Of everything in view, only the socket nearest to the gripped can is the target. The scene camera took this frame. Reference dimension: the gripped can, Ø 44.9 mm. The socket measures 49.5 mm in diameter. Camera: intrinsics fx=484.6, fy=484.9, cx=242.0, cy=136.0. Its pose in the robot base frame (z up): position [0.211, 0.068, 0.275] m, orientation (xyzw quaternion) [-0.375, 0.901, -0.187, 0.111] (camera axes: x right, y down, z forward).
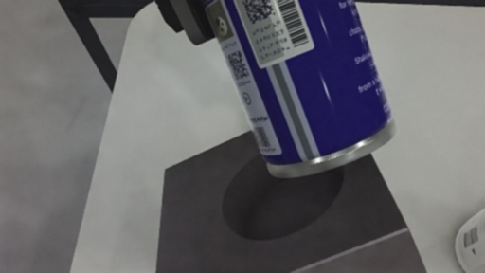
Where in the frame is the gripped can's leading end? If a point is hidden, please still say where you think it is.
x=331, y=150

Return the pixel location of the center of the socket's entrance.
x=280, y=185

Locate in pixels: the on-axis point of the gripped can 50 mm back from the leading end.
x=279, y=7

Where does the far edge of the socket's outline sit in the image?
x=264, y=150

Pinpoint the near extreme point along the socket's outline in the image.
x=300, y=229

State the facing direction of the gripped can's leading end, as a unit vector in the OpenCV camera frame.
[0.36, 0.92, 0.15]

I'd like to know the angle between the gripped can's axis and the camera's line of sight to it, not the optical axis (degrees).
76°

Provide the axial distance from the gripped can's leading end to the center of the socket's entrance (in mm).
13 mm

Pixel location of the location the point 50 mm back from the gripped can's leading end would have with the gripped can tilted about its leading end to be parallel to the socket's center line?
x=270, y=24

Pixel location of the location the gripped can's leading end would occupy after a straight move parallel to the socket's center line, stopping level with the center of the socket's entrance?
x=344, y=176

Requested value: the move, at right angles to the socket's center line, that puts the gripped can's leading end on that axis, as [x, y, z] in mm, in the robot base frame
[16.0, 15.4, -11.1]

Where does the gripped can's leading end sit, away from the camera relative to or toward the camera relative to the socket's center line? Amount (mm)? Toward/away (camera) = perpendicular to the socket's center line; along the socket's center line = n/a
toward, 12 mm

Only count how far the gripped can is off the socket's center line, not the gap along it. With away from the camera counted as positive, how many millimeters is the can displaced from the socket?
-12 mm

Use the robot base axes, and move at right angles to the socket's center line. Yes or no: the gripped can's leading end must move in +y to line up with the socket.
yes

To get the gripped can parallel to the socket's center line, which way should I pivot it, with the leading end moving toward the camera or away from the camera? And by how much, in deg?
away, 24°

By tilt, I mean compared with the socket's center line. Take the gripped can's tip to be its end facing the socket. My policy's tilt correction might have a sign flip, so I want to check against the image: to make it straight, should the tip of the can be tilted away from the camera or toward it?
The tip should be tilted away from the camera.

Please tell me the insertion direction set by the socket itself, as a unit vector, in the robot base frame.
[-0.58, 0.01, -0.81]

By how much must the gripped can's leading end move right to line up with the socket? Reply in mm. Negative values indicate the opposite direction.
-22

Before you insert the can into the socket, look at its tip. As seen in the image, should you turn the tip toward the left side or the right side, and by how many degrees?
The right side, 8 degrees
